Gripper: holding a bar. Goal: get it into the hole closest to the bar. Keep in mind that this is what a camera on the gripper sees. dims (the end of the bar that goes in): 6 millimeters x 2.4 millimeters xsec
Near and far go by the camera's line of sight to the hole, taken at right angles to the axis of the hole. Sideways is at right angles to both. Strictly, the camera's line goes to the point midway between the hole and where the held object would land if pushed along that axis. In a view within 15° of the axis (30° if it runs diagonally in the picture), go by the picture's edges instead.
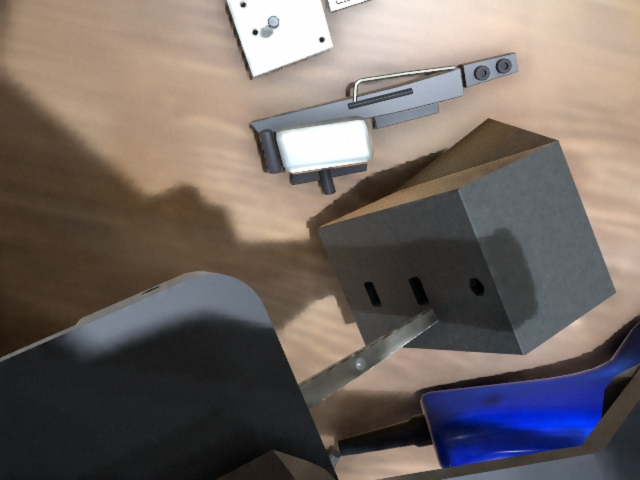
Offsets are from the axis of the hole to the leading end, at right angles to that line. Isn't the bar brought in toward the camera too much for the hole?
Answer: Yes
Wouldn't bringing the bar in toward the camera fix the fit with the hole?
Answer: No
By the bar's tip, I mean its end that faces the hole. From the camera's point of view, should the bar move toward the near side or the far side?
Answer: Toward the far side.
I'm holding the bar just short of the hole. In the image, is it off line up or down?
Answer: down
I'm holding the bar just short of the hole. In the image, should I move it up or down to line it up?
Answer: up
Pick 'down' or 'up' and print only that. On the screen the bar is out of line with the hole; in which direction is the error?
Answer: down
